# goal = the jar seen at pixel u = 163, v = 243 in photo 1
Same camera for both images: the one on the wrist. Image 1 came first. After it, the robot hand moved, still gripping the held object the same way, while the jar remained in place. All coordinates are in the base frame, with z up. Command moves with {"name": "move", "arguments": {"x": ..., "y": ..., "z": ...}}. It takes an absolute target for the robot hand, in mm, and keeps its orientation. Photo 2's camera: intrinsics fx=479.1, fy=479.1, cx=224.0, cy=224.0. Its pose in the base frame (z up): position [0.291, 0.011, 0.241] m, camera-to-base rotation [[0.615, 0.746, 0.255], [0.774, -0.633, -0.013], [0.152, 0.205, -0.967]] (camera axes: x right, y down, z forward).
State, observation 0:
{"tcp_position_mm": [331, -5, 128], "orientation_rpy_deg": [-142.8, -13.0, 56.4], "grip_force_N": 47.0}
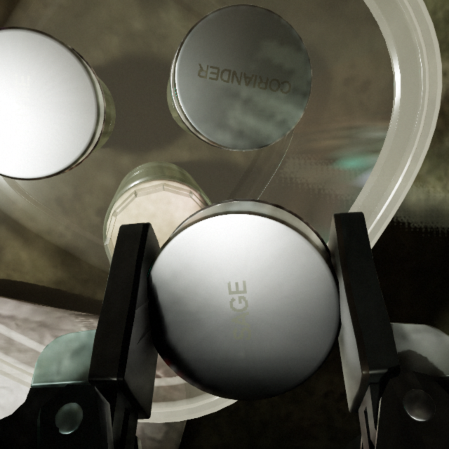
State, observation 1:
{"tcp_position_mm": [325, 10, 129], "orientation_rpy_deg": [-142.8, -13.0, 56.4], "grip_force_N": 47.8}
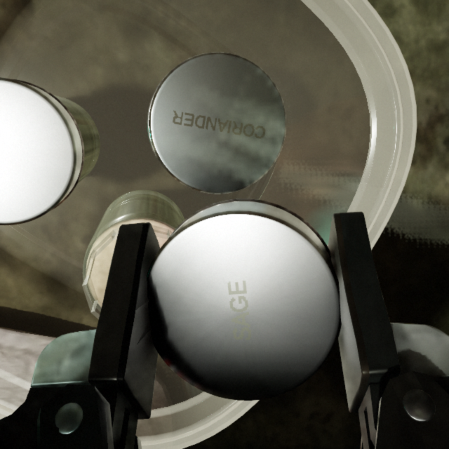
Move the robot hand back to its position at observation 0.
{"name": "move", "arguments": {"x": 331, "y": -5, "z": 128}}
